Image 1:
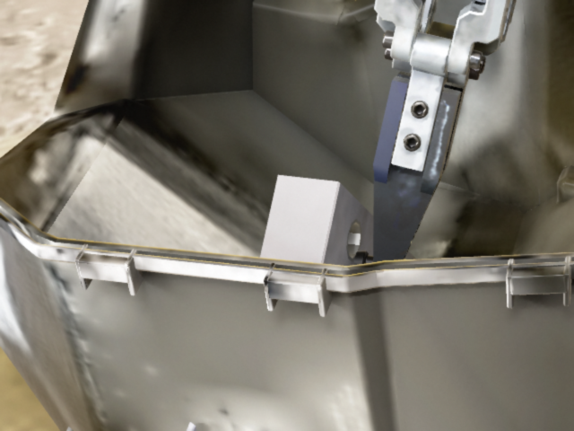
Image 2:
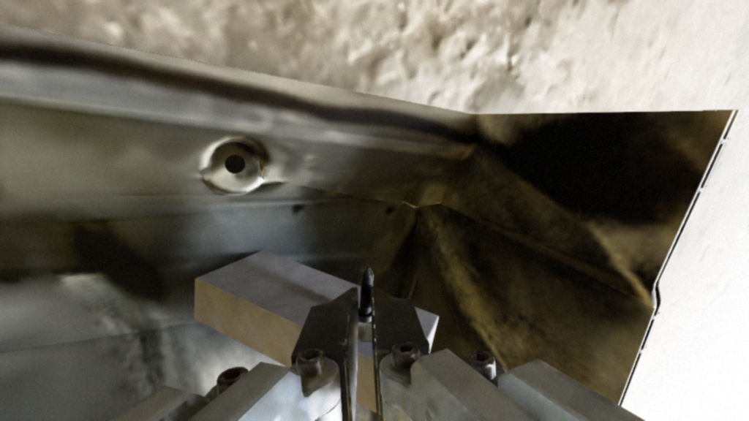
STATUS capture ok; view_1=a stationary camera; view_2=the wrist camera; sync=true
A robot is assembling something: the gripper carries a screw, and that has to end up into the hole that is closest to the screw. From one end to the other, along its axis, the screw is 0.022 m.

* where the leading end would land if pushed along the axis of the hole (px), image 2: (364, 320)
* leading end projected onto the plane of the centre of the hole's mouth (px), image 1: (353, 261)
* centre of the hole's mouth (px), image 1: (354, 240)
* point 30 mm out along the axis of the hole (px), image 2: (378, 258)
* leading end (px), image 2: (364, 317)
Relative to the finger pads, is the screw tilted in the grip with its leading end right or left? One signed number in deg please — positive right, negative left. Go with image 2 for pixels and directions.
-7.0
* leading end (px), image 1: (356, 261)
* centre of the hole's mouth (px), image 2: (364, 330)
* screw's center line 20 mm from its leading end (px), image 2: (367, 272)
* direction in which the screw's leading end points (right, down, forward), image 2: [-0.07, 0.96, 0.28]
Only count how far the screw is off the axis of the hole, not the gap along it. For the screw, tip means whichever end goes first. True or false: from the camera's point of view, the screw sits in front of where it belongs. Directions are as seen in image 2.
False
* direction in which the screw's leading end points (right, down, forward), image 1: [-0.95, -0.09, 0.29]
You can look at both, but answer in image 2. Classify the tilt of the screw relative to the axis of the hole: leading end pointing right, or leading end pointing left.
right
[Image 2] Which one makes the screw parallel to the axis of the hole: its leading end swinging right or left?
left
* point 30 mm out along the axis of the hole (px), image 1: (446, 251)
